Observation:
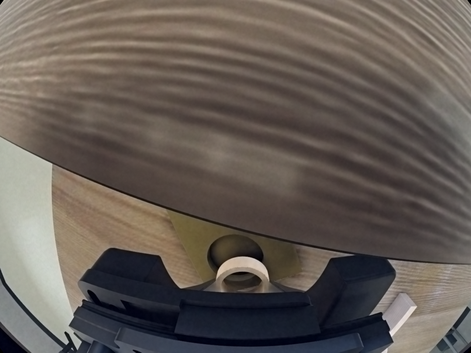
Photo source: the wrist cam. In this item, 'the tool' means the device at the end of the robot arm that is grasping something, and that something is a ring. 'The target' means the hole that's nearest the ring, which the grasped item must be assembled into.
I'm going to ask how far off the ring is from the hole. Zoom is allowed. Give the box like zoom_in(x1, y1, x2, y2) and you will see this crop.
zoom_in(190, 190, 300, 300)
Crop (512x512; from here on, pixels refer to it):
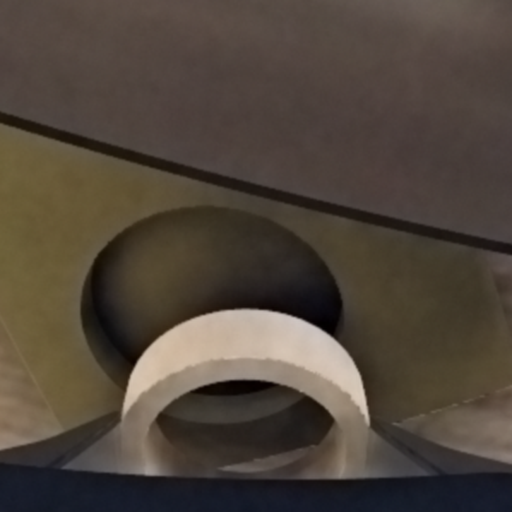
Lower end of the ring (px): (245, 404)
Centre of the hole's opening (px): (210, 322)
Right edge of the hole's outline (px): (342, 338)
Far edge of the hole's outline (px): (197, 422)
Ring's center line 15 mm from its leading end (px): (244, 457)
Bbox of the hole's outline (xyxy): [81, 206, 344, 423]
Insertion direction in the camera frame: [0.10, -0.15, 0.98]
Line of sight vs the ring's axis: 37°
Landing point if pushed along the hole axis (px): (247, 387)
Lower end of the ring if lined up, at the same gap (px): (207, 339)
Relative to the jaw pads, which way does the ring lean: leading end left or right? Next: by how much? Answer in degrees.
0°
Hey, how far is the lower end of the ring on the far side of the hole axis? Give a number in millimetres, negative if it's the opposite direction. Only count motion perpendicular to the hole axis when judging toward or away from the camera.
13.2
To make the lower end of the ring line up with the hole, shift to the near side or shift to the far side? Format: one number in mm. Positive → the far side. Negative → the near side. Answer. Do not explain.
-13.2
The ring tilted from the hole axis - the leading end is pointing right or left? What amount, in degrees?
Left, 3°
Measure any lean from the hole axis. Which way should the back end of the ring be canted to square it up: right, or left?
It should be canted left.
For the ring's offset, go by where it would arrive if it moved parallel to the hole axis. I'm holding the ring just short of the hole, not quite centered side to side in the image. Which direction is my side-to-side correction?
Leftward.
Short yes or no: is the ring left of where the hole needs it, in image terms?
No
